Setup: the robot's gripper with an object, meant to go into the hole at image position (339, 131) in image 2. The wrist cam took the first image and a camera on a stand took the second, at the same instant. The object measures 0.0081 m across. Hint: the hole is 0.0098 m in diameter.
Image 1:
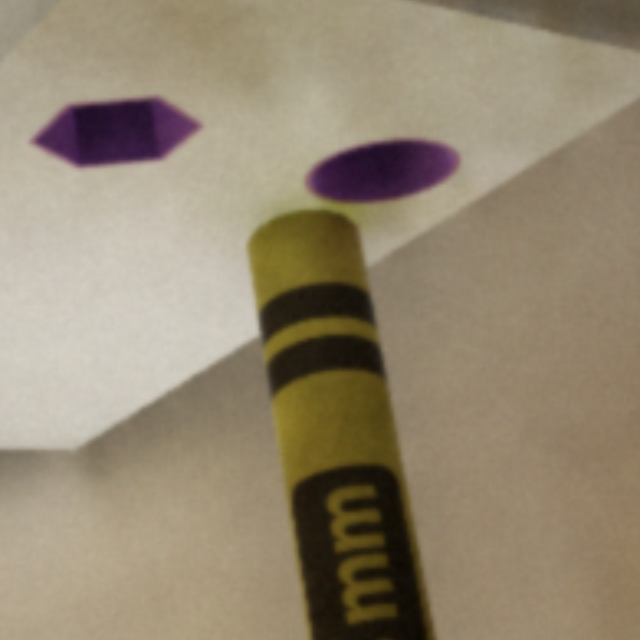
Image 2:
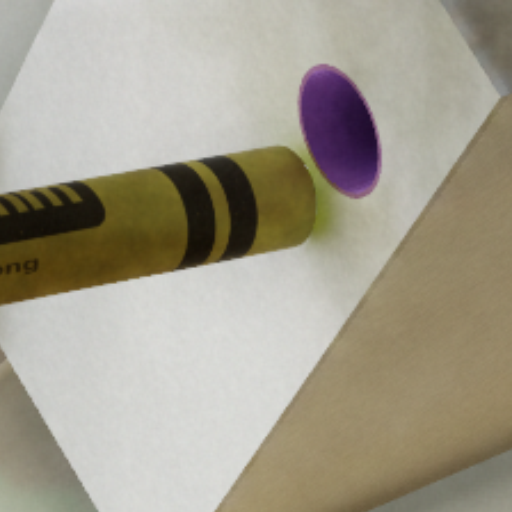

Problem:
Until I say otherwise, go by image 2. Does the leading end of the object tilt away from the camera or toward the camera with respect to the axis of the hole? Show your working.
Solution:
If it were straight, the object would be seen about 59° from end-on
It's seen about 53° from end-on
Its back end leans 59 - 53 = 6° toward the camera, so its leading end points away from the camera
Answer: Away
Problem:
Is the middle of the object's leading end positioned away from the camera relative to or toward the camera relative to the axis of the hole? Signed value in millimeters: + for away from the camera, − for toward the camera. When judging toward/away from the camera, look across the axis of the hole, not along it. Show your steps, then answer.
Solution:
Image 2: leading end at (288, 195), hole at (339, 131)
Image 1: leading end at (302, 237), hole at (382, 172)
Let g be the gap along the axis, d the offset away from image 2's camera, and s the offset downward in image 2
s ≈ 3.3 mm
In image 2 it looks 5.5 mm out along the axis: 0.85 g + 0.53 d = 5.5
In image 1 it looks -6.4 mm across the axis (right is positive): -0.87 d + 0.49 s = -6.4
Solving: g = 0.7 mm, d = 9.2 mm
Answer: 9.2
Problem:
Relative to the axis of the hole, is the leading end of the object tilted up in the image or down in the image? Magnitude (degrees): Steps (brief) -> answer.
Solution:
Leading end at (288, 195)
20 mm back along its center line: (78, 235)
If it were straight, that would be at (76, 274)
The difference has a component of 36.4 px up in the image
At about 13.37 px/mm, that's 36.4 / 13.37 = 2.7 mm
Its back end leans asin(2.7 / 20) = 8° that way, so its leading end points down in the image
Answer: Down, 8 deg
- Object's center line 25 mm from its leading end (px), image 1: (358, 563)
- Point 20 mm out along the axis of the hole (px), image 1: (429, 458)
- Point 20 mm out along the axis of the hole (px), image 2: (123, 210)
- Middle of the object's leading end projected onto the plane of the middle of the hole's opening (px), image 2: (296, 192)
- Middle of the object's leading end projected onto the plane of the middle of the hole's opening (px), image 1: (300, 225)
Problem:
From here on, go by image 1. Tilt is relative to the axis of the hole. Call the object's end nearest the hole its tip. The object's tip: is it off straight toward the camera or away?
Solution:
Away, by 10°.
